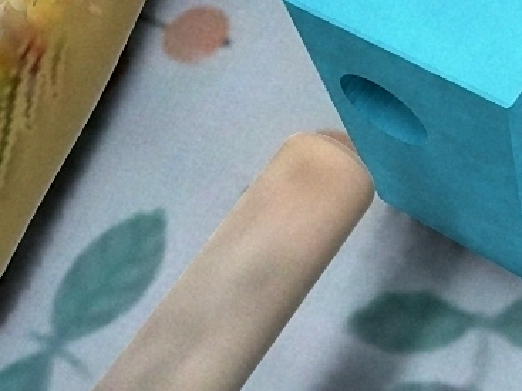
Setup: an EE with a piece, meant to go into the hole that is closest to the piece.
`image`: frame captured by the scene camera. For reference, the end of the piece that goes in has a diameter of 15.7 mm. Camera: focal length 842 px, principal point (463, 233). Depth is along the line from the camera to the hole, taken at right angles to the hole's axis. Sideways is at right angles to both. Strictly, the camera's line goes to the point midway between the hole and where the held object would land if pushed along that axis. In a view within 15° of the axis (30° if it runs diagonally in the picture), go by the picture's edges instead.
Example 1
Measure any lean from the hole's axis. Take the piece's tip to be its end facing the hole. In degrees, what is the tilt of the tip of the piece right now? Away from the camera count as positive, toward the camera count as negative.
+4°

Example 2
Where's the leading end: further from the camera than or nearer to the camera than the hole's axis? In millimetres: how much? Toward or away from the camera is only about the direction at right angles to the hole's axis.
nearer, 8.4 mm
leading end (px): (344, 151)
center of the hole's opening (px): (383, 111)
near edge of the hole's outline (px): (395, 96)
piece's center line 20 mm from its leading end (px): (265, 258)
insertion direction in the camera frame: [0.54, -0.80, 0.27]
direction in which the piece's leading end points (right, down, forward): [0.51, -0.79, 0.33]
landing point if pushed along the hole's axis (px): (388, 92)
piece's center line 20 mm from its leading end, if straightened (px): (263, 258)
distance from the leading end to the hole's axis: 8.5 mm
